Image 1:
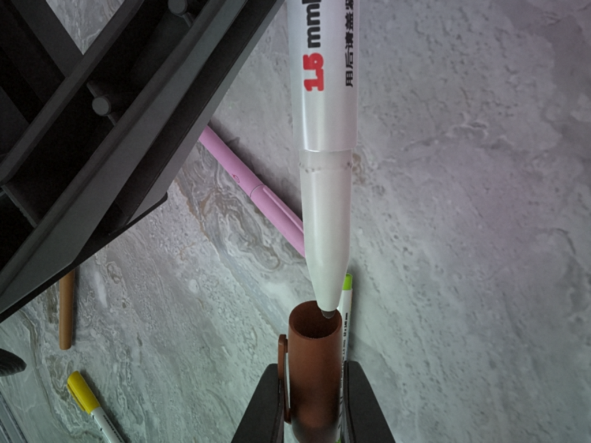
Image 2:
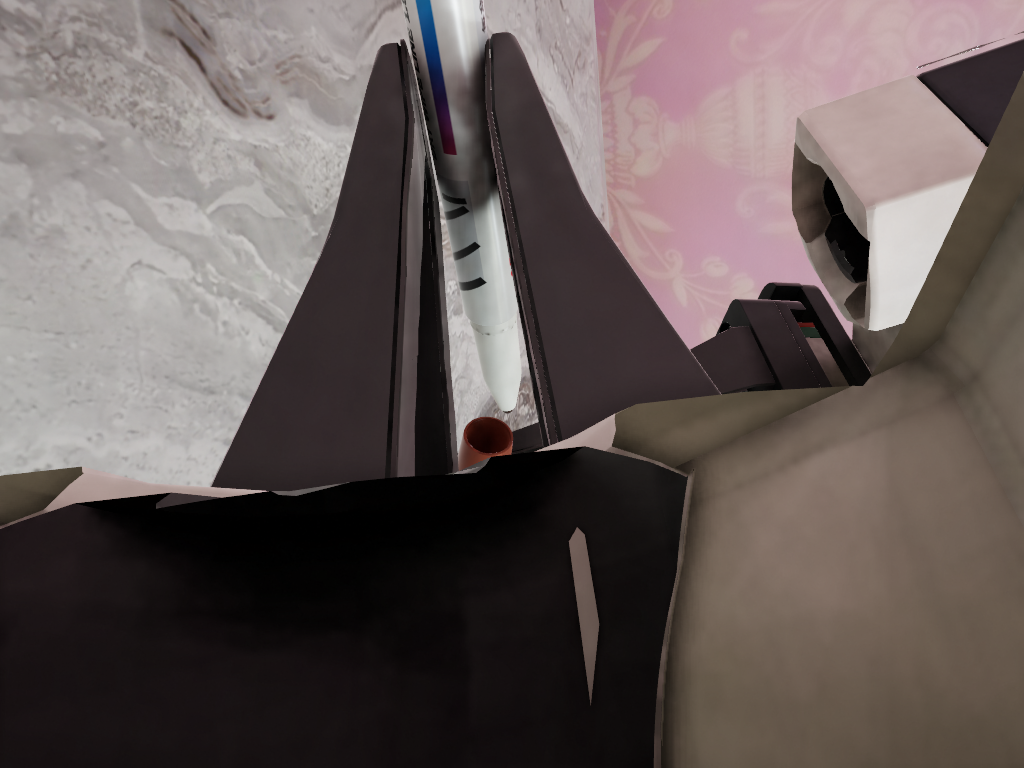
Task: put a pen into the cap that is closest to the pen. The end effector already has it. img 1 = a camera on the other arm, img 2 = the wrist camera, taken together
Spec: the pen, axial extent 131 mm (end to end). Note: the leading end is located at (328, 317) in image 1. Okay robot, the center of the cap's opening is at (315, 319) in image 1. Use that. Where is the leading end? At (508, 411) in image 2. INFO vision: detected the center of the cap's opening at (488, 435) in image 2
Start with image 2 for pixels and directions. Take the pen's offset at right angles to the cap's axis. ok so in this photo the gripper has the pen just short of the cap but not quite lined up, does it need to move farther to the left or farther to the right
farther to the left

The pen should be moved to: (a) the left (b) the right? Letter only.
a

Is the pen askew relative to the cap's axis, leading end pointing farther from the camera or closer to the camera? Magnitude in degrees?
farther, 6°

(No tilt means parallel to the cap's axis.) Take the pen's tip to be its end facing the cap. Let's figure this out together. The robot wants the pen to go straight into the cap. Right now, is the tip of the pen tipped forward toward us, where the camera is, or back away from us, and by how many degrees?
Back away from us, 6 degrees.

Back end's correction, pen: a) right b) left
a

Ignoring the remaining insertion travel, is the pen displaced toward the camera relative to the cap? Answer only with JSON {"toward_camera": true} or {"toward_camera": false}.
{"toward_camera": false}
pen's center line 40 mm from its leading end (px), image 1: (324, 90)
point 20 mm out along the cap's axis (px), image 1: (315, 238)
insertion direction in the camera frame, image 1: [0.02, 0.83, 0.56]
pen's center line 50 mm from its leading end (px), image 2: (478, 226)
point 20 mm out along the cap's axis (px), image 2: (501, 371)
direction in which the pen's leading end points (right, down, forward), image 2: [0.09, 0.63, 0.77]
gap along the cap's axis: 4.9 mm
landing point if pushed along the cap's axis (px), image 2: (505, 426)
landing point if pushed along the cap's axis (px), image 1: (328, 334)

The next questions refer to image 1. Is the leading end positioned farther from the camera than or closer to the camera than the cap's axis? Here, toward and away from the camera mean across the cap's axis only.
closer

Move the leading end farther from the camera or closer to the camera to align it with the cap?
farther

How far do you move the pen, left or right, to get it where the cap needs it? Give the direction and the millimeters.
2.5 mm left

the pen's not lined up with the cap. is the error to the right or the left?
to the right
